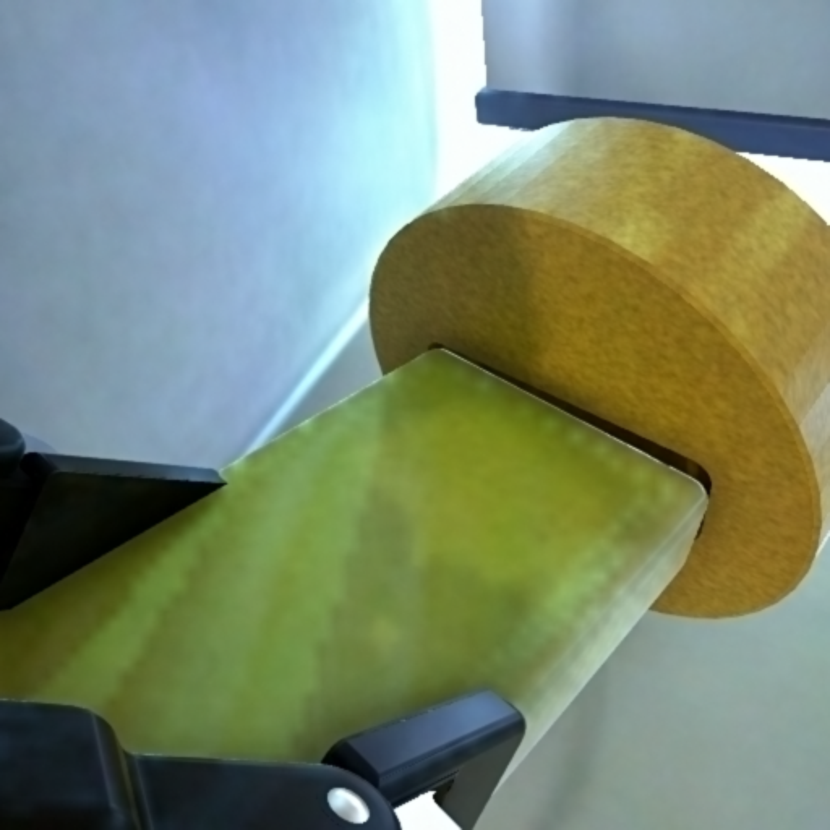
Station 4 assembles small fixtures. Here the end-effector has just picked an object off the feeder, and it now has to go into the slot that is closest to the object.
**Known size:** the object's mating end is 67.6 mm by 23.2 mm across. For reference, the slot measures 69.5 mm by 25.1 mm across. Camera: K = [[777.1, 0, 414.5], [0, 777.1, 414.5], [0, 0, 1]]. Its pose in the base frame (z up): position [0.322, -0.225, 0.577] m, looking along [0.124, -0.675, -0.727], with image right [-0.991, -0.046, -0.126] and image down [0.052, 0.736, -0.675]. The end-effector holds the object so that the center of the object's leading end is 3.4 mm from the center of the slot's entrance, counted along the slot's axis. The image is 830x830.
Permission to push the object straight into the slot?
No. Tilt the object's back end 6.4° to the right and 13.0° further from the camera, pivoting on its leading end. Roll it 2.7° anticlockwise, as seen from its back end. Move the object 1.4 mm to the left and 2.9 mm further from the camera. Then guide it straight in.
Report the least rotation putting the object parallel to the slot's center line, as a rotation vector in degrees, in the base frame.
[-11, 9, 0]
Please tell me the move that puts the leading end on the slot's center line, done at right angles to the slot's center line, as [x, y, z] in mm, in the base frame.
[1.9, -1.5, -2.0]
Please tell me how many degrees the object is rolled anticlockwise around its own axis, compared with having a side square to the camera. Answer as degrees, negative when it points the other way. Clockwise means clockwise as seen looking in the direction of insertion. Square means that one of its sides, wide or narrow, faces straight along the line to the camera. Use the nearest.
28.8
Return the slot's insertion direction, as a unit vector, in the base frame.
[-0.62, -0.79, 0.00]
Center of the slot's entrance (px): x=554, y=436
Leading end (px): x=555, y=445
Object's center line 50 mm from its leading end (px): x=394, y=575
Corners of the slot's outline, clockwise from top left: x=425, y=336, x=715, y=470, x=697, y=547, x=438, y=411
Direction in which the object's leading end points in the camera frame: [0.66, -0.42, 0.62]
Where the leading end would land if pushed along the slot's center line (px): x=564, y=435
